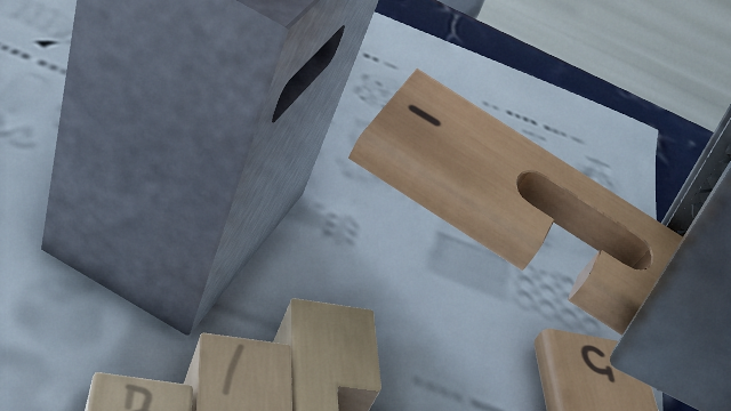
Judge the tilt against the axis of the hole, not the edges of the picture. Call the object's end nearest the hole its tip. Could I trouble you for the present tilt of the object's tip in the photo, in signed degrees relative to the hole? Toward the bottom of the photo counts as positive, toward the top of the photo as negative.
-4°
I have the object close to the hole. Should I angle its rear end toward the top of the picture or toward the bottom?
Top
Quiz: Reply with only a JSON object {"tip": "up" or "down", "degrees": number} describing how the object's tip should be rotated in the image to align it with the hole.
{"tip": "down", "degrees": 4}
